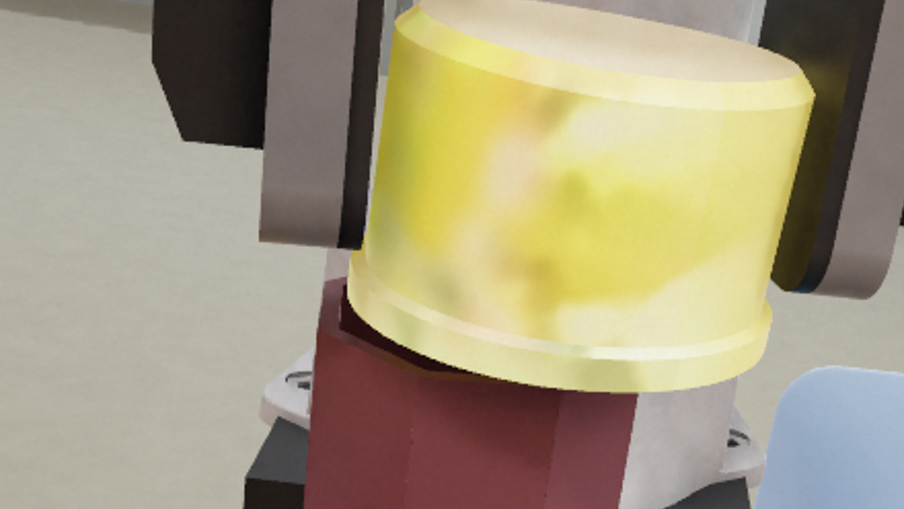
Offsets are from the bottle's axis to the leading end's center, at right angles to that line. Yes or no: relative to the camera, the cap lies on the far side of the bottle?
No

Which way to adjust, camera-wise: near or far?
Far.

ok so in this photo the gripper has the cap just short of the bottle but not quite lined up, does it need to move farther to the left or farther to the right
farther to the left
